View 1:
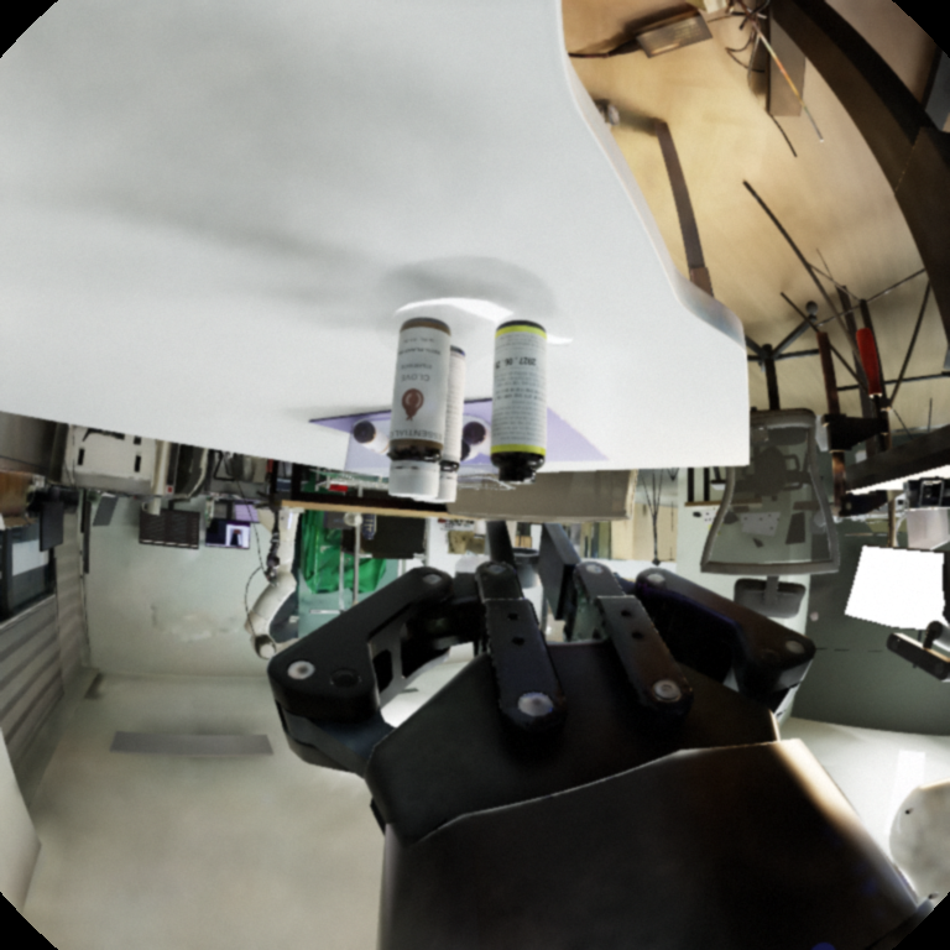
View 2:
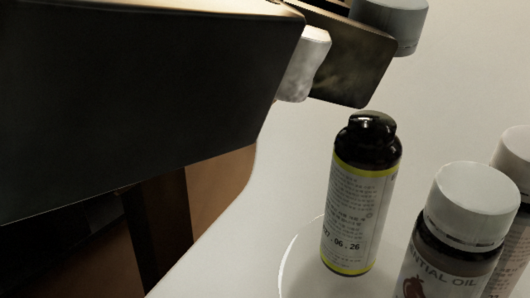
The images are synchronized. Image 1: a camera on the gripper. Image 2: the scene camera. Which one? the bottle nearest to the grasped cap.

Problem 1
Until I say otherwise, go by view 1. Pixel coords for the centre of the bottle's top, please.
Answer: [516, 482]

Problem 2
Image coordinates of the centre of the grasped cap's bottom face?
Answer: [518, 550]

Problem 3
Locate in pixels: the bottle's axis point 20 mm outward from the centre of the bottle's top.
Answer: [514, 529]

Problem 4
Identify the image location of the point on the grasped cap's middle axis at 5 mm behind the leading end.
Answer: [517, 562]

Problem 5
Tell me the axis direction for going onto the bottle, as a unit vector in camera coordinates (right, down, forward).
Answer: [0.05, -0.99, 0.11]

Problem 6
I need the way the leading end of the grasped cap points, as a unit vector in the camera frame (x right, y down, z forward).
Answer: [0.05, -1.00, 0.00]

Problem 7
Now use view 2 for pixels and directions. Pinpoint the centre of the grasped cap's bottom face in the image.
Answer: [379, 42]

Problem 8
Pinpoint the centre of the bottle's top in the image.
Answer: [372, 122]

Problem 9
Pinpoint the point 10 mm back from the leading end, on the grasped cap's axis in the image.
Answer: [388, 9]

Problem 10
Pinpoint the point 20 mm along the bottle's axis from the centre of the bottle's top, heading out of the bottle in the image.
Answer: [382, 69]

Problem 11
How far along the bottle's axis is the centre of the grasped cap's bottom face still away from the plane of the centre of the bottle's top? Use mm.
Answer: 28.7 mm

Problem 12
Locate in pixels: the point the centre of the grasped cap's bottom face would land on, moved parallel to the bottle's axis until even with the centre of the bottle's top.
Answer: [364, 121]

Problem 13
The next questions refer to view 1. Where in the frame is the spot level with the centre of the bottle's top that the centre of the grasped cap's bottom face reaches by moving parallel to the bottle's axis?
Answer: [521, 481]

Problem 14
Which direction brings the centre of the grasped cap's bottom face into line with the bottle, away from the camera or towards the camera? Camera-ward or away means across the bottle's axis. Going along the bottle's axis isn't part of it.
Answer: Away

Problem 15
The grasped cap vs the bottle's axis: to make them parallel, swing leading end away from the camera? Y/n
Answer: Yes

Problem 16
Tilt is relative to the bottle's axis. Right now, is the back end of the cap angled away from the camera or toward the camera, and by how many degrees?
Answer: Away from the camera, 6 degrees

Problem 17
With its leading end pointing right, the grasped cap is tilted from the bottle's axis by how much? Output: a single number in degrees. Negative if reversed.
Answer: 1

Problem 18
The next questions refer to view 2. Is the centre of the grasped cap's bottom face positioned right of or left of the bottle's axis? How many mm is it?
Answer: 2.5 mm left

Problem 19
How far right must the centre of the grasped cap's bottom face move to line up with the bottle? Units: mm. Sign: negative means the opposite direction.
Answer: 2.5

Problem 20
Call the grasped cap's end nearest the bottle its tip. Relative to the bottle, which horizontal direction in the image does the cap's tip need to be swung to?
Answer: Right

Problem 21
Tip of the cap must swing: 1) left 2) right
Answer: 2
